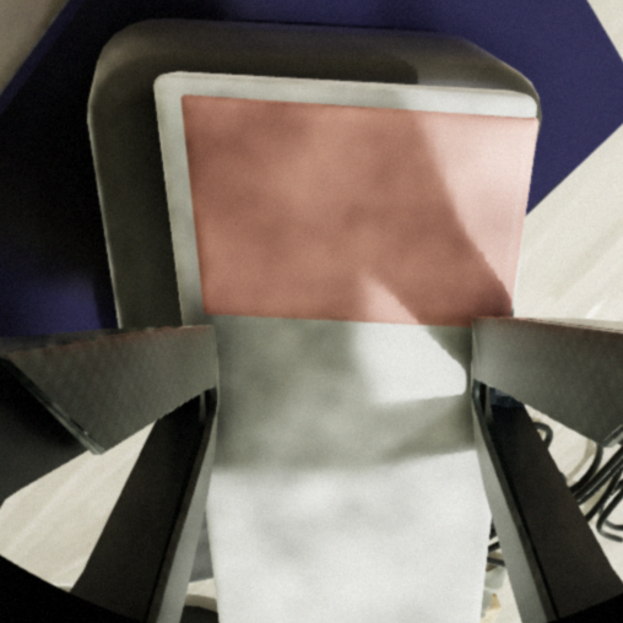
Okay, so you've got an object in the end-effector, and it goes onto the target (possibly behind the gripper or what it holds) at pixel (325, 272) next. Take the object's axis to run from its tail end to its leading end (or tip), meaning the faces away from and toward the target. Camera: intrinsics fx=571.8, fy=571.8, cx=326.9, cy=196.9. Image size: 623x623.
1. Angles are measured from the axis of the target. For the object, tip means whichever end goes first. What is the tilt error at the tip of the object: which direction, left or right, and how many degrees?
Right, 8.7°
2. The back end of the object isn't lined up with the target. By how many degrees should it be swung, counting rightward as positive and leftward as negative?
+8.7°
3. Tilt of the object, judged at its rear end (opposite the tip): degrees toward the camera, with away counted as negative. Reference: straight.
20.5°
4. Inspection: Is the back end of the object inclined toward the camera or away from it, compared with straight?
The back end is inclined 20.5° toward the camera.
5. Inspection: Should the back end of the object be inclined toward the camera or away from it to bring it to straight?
The back end should be inclined 20.5° away from the camera.
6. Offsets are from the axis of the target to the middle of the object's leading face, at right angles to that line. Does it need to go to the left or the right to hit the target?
right
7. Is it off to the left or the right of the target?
left
